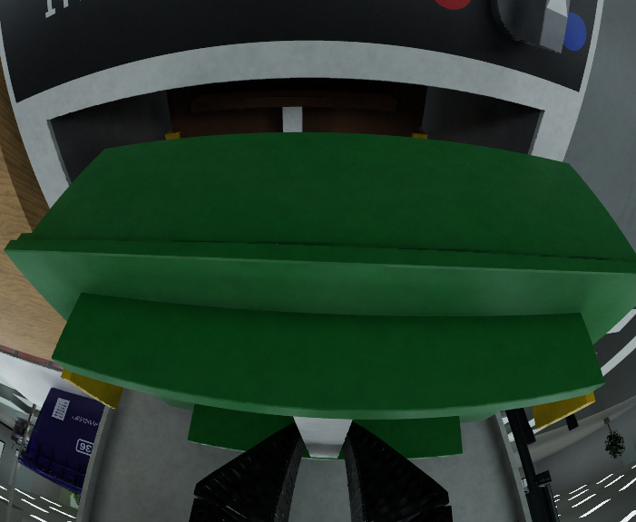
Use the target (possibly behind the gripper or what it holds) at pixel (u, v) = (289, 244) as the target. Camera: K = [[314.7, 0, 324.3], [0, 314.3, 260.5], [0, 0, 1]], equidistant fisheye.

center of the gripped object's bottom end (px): (332, 270)
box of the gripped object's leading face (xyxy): [104, 148, 569, 340]
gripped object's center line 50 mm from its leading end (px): (327, 364)
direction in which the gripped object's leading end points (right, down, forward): [0.05, -0.75, 0.66]
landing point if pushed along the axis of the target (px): (330, 243)
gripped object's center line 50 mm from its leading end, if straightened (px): (339, 359)
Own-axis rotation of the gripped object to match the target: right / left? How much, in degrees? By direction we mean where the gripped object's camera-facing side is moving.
right, 1°
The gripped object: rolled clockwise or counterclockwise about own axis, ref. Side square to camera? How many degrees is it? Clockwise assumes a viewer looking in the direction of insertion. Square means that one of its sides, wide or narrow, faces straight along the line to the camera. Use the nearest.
counterclockwise, 1°
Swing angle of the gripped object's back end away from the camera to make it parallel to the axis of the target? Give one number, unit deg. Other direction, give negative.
-6
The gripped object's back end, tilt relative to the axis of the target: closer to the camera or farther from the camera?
farther
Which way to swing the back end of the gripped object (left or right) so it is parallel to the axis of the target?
right
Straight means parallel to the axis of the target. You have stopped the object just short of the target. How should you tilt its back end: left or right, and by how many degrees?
Right, 5°
